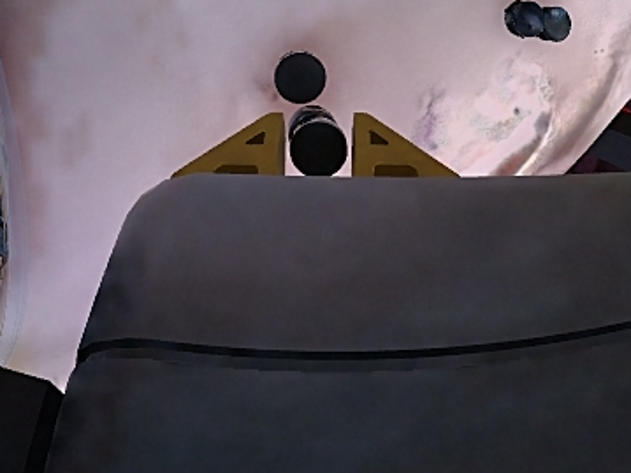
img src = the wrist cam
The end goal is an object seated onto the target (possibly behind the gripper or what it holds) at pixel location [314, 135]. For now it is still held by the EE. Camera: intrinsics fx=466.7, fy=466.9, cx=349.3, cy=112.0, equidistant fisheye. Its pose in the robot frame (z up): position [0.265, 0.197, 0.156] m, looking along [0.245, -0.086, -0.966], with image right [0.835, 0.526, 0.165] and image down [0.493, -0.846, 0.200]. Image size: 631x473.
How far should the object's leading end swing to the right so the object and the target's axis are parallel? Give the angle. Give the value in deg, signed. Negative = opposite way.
-3
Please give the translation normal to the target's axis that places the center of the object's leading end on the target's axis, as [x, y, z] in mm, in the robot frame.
[-0.4, 0.0, 0.0]
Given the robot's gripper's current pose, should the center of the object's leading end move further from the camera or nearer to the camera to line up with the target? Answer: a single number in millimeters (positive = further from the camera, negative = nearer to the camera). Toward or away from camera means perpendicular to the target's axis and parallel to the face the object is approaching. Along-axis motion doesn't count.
-0.3
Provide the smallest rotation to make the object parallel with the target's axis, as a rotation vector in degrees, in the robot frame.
[1, 6, 0]
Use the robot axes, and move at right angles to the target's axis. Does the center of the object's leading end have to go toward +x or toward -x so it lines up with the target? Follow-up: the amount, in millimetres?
0.4 mm -x
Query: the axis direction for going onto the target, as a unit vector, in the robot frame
[0.00, 0.00, -1.00]
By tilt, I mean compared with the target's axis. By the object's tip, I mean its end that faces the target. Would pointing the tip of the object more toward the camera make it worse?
No
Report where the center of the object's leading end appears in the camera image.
(318, 143)
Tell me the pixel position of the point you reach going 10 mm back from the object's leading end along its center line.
(318, 150)
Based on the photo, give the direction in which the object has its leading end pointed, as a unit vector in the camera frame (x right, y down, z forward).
[-0.08, -0.13, 0.99]
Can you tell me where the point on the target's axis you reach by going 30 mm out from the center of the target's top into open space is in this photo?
(325, 165)
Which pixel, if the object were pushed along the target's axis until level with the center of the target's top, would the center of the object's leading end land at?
(315, 136)
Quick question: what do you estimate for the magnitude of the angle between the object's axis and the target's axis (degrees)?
6
